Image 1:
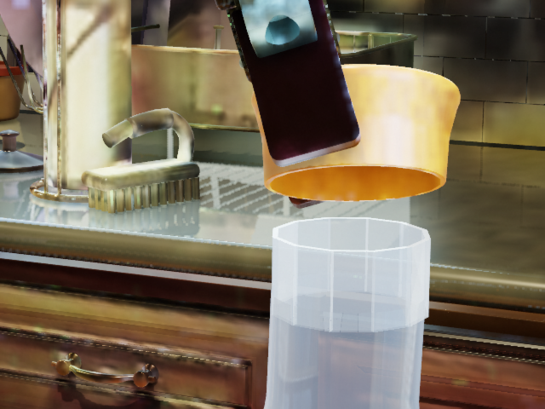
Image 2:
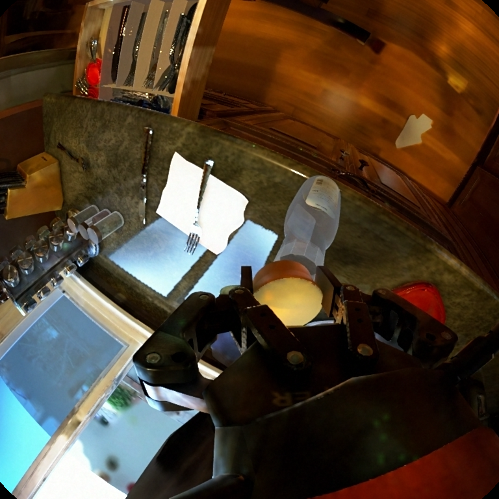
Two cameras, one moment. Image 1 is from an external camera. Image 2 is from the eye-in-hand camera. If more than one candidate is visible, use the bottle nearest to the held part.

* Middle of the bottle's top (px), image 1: (349, 233)
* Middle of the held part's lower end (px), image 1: (355, 184)
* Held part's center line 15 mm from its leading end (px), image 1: (353, 125)
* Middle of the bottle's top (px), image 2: (296, 273)
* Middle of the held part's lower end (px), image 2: (282, 284)
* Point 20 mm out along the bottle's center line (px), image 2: (290, 290)
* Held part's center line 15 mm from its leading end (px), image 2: (284, 298)
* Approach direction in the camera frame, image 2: [0.36, -0.54, 0.76]
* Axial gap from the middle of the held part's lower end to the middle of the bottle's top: 14.2 mm
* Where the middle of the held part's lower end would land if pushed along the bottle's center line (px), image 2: (286, 272)
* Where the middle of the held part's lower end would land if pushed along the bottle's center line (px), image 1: (353, 240)

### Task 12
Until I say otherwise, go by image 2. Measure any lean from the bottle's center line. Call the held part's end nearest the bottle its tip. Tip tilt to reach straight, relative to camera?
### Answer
7° toward the camera.

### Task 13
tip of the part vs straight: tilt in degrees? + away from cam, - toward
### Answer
+7°

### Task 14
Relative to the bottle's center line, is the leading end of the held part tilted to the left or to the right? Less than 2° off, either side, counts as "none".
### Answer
Left

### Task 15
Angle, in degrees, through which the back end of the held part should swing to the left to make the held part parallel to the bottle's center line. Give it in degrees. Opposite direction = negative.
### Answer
22

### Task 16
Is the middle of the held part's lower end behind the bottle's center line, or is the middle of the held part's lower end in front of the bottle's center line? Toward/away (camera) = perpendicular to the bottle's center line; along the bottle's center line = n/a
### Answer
Behind

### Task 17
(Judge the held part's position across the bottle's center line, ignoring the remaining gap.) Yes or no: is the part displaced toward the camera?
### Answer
No

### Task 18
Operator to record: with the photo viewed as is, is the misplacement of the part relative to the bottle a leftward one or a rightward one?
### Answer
Leftward

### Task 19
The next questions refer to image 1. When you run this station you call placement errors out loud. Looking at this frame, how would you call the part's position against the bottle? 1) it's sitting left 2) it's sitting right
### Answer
2
